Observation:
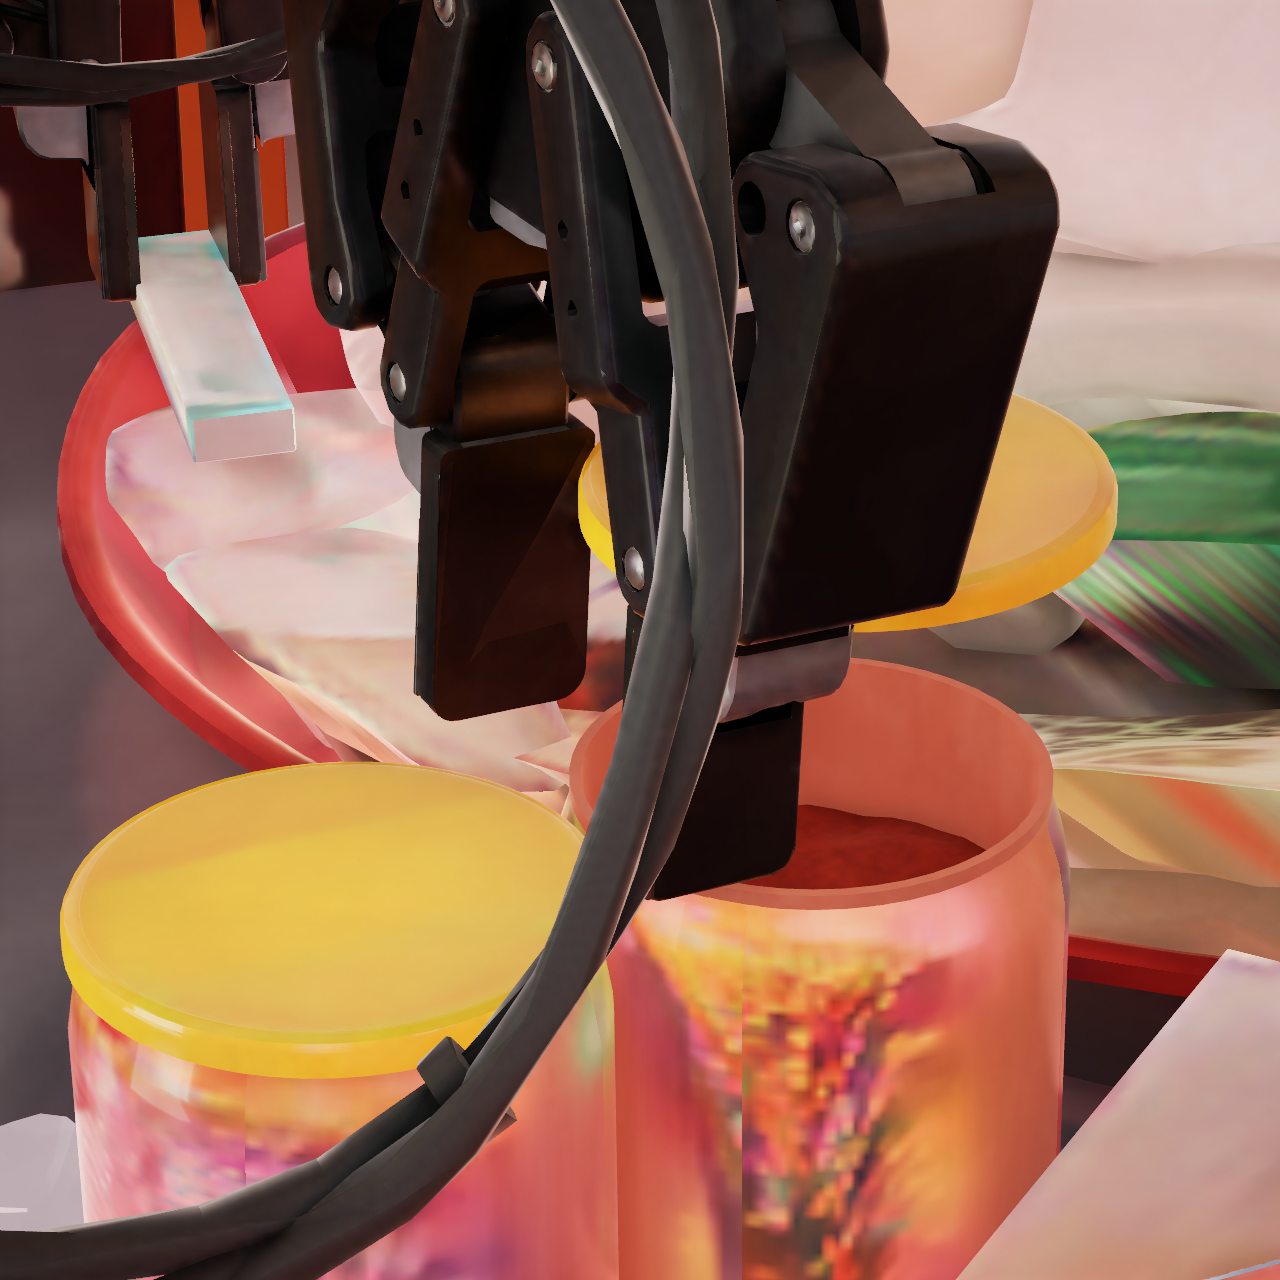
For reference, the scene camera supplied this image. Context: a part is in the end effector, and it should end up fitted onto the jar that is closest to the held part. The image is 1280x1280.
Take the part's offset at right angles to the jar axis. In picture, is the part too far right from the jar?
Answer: Yes
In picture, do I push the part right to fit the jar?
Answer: No
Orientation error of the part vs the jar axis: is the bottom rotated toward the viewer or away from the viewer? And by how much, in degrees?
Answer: Toward, 0.5°
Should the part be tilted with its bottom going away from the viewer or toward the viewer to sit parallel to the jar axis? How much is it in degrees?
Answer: Away, 0.5°
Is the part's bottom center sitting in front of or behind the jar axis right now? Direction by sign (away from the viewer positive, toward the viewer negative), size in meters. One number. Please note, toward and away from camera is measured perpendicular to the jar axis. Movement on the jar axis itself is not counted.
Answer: 0.002
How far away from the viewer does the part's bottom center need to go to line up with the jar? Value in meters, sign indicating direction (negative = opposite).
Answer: -0.002
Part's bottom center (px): x=847, y=508
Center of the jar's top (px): x=810, y=770
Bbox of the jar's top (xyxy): [567, 655, 1054, 896]
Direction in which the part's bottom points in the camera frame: [0.02, 0.89, 0.46]
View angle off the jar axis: 60.3°
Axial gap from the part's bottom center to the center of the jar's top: 0.036 m
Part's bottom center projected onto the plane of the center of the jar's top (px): x=844, y=761
